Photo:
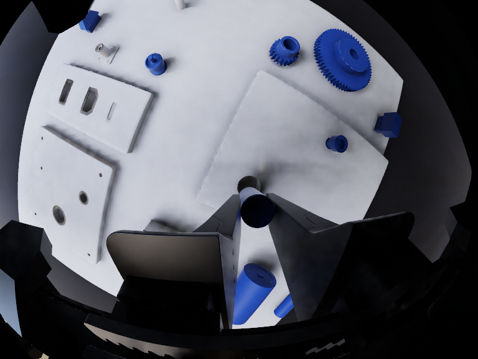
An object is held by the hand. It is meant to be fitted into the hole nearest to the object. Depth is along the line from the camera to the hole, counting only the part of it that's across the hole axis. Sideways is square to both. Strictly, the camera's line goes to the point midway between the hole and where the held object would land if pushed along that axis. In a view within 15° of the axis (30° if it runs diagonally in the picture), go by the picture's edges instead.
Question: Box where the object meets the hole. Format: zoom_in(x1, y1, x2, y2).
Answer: zoom_in(220, 160, 320, 260)
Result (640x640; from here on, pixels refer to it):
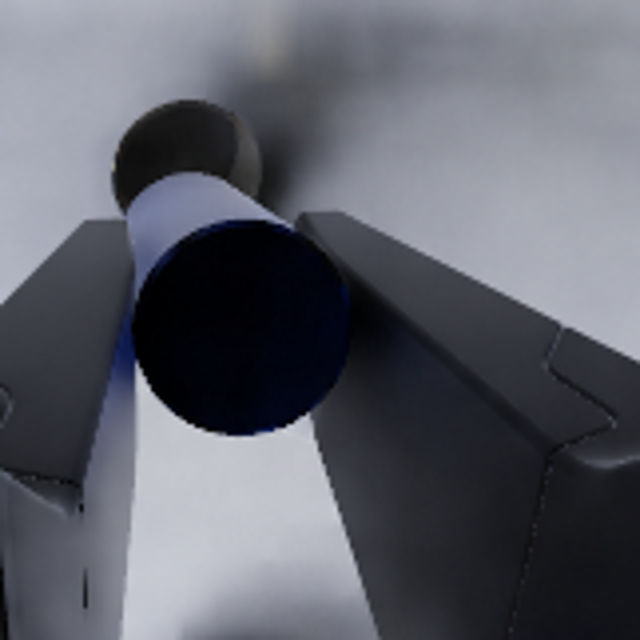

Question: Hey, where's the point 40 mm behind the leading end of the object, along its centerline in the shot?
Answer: (229, 308)

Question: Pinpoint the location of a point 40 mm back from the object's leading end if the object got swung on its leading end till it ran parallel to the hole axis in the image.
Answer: (265, 391)

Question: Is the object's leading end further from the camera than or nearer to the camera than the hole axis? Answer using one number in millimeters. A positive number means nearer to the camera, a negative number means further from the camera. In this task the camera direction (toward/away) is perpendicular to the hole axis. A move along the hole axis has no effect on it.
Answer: -6.6

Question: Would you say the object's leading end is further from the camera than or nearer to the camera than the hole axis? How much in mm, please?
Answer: further, 6.6 mm

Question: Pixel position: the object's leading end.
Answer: (190, 244)

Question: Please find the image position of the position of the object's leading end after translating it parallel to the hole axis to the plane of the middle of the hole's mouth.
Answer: (187, 238)

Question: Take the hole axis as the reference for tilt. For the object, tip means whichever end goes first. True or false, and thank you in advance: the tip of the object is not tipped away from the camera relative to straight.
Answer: False

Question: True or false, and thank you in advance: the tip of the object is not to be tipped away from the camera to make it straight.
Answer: True

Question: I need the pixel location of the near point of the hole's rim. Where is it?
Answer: (151, 110)

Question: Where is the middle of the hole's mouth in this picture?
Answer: (187, 174)
